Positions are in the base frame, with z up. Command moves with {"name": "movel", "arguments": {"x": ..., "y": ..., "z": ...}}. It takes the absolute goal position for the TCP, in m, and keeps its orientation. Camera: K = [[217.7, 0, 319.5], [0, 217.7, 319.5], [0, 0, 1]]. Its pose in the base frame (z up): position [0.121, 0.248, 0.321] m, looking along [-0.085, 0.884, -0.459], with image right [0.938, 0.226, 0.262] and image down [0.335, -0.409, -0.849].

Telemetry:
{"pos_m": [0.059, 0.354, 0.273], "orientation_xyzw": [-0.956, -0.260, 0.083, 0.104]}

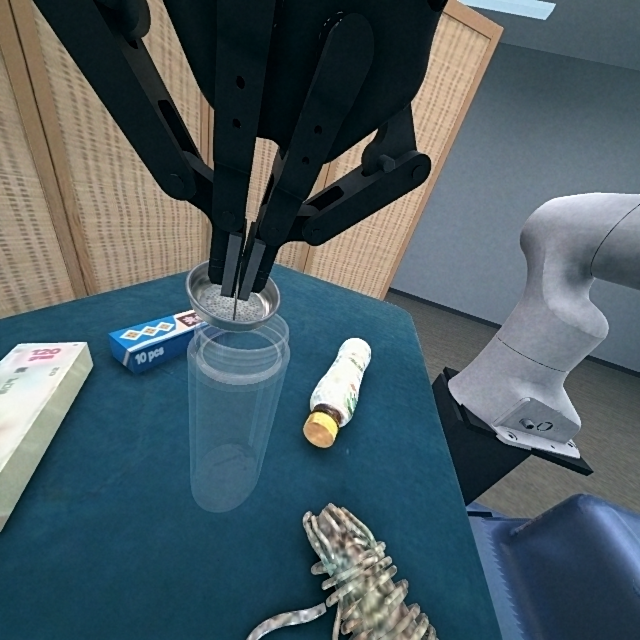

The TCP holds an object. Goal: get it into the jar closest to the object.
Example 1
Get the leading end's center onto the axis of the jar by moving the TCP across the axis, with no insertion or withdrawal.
{"name": "movel", "arguments": {"x": 0.067, "y": 0.358, "z": 0.273}}
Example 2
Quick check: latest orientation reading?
[-0.956, -0.260, 0.083, 0.104]
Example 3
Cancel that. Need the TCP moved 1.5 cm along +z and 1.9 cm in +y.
{"name": "movel", "arguments": {"x": 0.059, "y": 0.373, "z": 0.288}}
